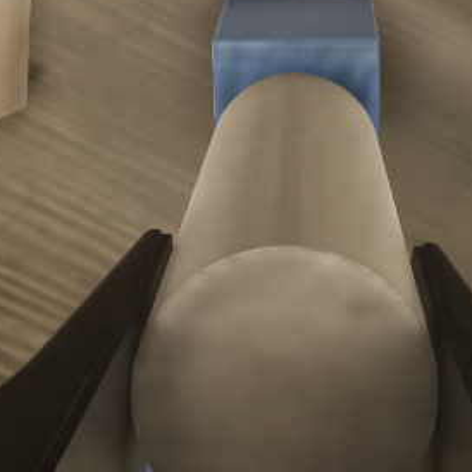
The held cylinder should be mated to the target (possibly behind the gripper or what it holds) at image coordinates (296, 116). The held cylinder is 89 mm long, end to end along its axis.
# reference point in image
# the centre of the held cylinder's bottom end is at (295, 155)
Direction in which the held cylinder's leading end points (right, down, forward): [-0.04, -0.09, 0.99]
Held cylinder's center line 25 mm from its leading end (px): (293, 197)
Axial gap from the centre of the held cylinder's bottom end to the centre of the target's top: 4.1 mm
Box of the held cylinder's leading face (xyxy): [211, 72, 378, 236]
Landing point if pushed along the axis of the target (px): (295, 145)
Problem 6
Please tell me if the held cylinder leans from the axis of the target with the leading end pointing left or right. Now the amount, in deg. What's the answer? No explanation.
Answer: 0°
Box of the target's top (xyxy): [210, 38, 380, 193]
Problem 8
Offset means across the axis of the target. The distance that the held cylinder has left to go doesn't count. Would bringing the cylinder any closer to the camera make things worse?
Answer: No
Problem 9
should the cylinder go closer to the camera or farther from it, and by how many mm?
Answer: closer to the camera, 5.5 mm
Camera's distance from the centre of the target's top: 19.6 cm
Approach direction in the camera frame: [-0.02, -0.25, 0.97]
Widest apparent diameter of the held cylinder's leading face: 167 px
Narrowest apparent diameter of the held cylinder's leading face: 163 px
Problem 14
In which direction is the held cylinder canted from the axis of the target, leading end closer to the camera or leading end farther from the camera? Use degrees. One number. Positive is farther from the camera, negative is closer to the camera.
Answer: +9
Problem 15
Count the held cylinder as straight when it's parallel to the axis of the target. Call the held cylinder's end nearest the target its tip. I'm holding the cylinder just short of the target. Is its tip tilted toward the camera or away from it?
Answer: Away from the camera.
